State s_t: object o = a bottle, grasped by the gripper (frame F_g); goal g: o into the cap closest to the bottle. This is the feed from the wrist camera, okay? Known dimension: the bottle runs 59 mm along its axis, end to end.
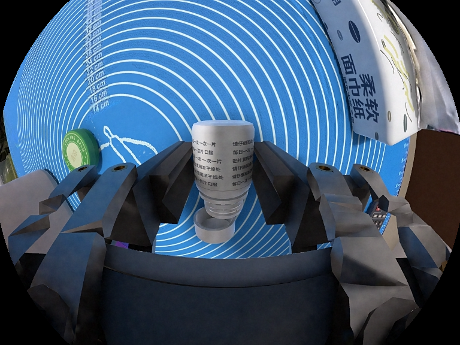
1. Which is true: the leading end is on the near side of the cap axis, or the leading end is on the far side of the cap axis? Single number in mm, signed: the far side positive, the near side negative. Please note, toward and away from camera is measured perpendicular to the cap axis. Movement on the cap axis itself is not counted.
-4.0

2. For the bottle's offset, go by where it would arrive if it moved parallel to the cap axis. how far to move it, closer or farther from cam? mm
farther, 4.0 mm

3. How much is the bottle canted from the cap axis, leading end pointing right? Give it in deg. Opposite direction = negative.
0

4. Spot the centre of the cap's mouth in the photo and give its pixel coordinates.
(214, 216)

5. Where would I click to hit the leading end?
(223, 208)

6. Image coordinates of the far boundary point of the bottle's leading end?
(223, 199)

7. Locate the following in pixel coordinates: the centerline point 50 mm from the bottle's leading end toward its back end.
(223, 136)

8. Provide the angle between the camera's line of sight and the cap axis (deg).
51 degrees

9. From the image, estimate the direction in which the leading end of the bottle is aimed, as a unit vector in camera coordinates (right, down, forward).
[-0.01, 0.93, 0.38]

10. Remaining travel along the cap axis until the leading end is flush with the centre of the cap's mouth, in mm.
10.1 mm

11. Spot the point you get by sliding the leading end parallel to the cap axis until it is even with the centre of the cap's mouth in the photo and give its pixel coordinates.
(224, 219)

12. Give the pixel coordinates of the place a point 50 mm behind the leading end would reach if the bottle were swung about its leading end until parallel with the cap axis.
(223, 136)
